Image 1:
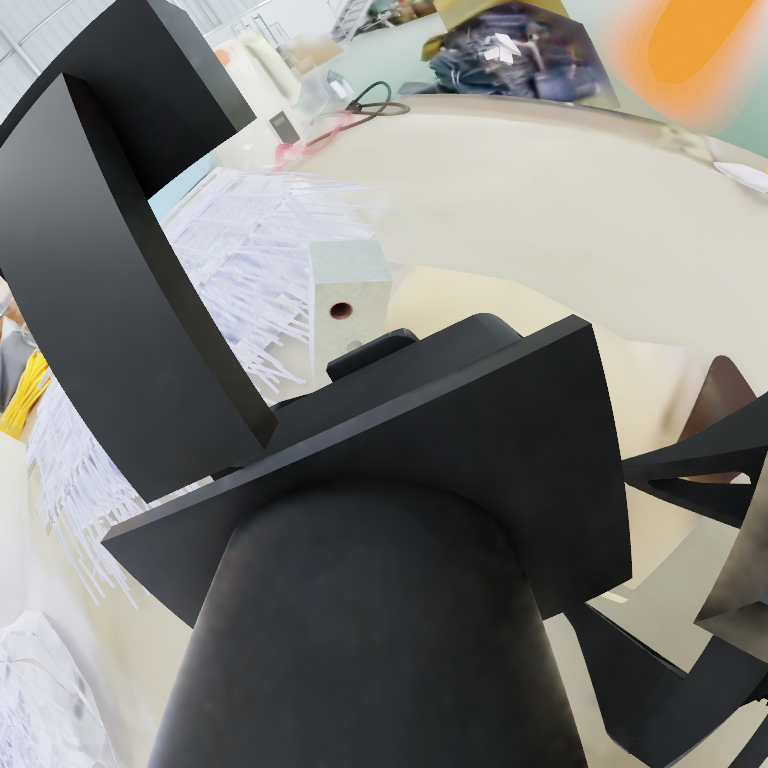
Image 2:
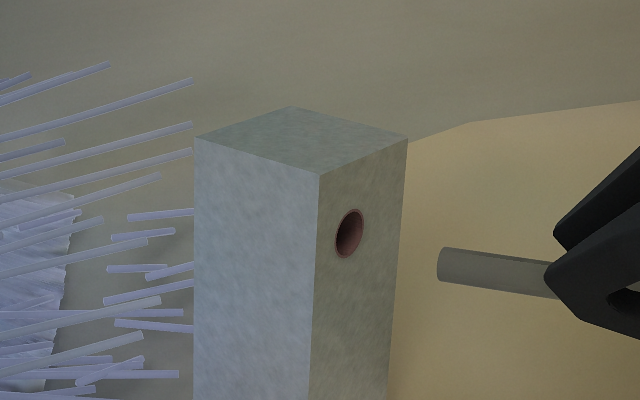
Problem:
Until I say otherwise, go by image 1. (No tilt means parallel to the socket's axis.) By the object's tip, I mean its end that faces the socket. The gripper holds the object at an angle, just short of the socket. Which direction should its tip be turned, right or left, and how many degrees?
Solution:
Right, 13 degrees
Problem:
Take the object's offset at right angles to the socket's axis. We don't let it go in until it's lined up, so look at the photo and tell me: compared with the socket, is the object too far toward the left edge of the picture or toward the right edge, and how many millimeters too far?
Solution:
Toward the right edge, 2.6 mm
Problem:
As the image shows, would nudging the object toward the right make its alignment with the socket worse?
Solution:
Yes
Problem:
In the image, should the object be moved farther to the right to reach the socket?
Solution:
No
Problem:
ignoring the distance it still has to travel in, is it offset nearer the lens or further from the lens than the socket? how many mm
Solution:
further from the lens, 2.0 mm
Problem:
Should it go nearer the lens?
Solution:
Yes
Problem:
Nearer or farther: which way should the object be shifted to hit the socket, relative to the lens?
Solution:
Nearer
